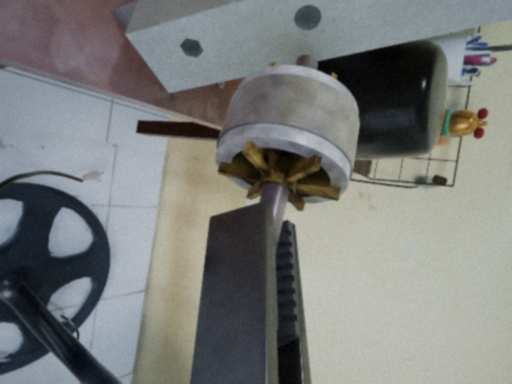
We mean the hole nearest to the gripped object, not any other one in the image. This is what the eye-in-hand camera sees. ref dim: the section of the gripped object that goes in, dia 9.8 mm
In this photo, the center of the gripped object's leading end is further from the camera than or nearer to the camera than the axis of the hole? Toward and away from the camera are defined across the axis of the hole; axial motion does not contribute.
Further
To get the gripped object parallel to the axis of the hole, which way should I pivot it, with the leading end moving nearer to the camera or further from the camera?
Further
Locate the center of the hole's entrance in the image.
(307, 18)
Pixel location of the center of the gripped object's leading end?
(306, 63)
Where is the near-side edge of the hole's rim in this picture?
(307, 4)
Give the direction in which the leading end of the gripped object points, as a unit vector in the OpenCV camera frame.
[0.24, -0.89, 0.38]
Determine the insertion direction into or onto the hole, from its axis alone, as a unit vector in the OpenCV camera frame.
[0.07, -0.88, 0.47]
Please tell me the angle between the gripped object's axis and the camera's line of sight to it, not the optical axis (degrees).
44.7
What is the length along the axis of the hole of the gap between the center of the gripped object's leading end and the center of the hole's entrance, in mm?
29.2
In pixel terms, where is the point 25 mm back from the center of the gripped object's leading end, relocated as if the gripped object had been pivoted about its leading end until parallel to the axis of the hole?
(307, 105)
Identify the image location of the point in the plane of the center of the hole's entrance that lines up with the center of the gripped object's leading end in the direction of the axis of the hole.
(306, 22)
